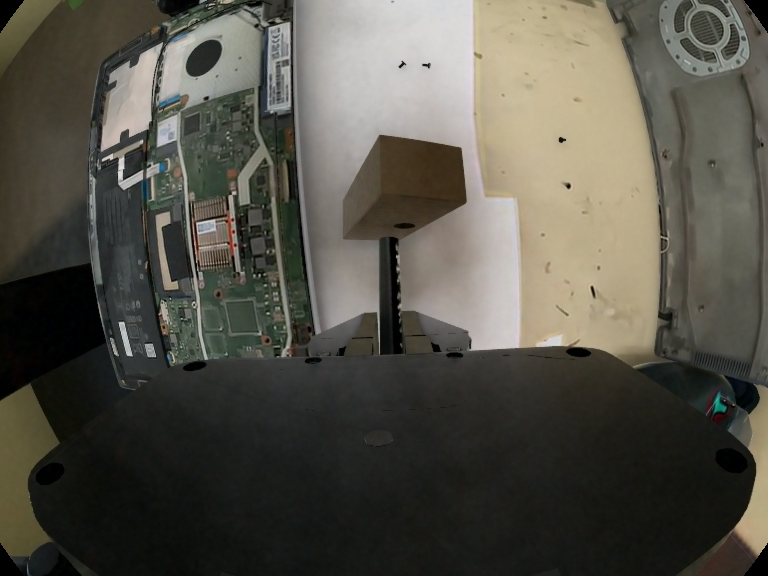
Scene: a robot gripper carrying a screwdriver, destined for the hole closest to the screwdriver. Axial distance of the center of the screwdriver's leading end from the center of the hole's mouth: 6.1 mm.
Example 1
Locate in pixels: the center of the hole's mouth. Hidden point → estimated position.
(404, 225)
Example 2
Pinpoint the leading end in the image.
(388, 239)
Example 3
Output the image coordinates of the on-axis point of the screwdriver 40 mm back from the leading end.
(391, 326)
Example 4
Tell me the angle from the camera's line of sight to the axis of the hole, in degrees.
76.5 deg
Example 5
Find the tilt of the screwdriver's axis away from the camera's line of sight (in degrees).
74.1 deg
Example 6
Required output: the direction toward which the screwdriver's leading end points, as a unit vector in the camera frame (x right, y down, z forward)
[-0.03, -0.99, 0.13]
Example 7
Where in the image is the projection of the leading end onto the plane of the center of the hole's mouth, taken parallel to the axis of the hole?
(388, 227)
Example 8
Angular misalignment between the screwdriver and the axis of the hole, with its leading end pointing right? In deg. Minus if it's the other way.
-0.5
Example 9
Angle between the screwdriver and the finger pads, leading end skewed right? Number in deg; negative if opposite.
0.7
